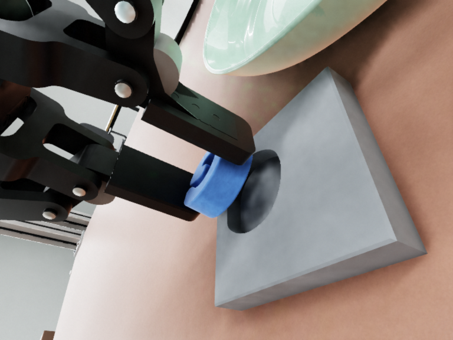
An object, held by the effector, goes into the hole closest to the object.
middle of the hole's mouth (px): [250, 191]
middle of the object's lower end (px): [229, 183]
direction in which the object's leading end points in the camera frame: [0.84, 0.48, 0.27]
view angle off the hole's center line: 58°
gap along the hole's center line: 0.69 cm
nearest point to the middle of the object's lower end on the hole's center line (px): [236, 185]
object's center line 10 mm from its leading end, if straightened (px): [208, 175]
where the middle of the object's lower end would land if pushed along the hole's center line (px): [243, 188]
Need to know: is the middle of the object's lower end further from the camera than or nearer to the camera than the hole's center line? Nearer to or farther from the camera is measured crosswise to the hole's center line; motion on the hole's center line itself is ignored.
further
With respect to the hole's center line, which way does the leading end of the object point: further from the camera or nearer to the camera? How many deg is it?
9° nearer
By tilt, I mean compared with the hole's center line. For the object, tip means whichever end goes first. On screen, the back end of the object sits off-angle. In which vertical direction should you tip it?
Down
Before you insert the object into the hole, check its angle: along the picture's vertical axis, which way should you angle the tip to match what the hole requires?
Up
